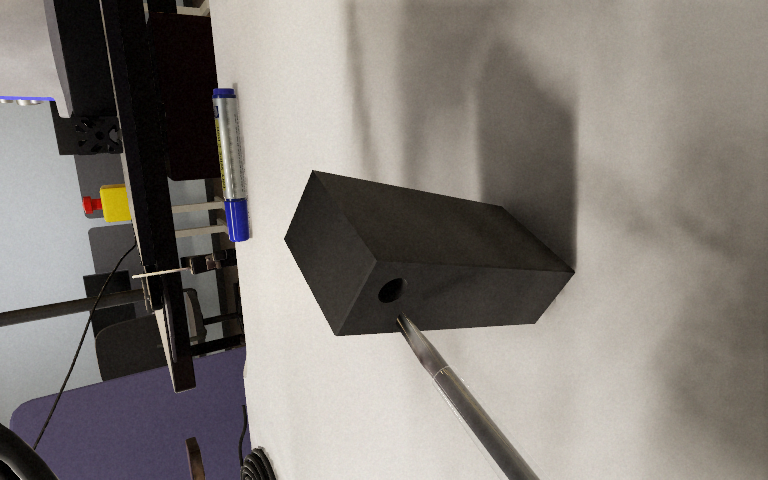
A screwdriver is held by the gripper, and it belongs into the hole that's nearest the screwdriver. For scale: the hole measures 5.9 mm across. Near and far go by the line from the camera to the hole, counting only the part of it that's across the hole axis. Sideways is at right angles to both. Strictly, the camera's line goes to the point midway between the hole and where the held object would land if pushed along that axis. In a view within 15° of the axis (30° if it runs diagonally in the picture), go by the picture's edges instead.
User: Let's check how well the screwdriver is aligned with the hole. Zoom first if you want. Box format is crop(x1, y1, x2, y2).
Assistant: crop(340, 230, 570, 460)
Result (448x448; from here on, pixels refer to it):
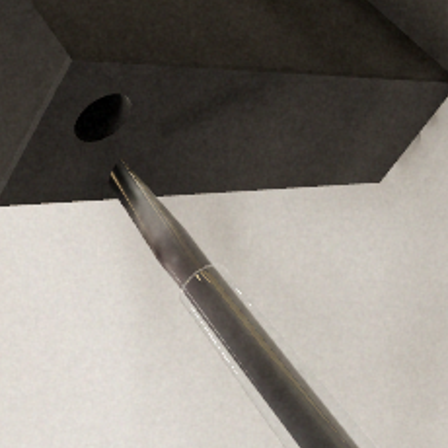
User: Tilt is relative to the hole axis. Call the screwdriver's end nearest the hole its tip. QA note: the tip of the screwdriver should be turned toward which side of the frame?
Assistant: Right
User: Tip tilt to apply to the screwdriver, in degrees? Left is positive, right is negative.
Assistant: -3.3°
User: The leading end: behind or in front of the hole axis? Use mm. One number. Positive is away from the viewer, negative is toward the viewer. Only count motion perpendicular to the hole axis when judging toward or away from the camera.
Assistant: 5
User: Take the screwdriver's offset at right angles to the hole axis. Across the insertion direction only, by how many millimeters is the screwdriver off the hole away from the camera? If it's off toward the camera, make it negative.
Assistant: +5 mm
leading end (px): (114, 171)
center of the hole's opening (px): (103, 118)
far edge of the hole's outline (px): (113, 133)
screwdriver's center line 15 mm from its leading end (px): (209, 292)
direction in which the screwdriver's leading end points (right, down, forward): [-0.50, -0.57, 0.65]
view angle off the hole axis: 54.9°
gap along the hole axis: 2 mm
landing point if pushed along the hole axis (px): (103, 154)
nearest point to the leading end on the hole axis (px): (115, 135)
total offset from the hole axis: 5 mm
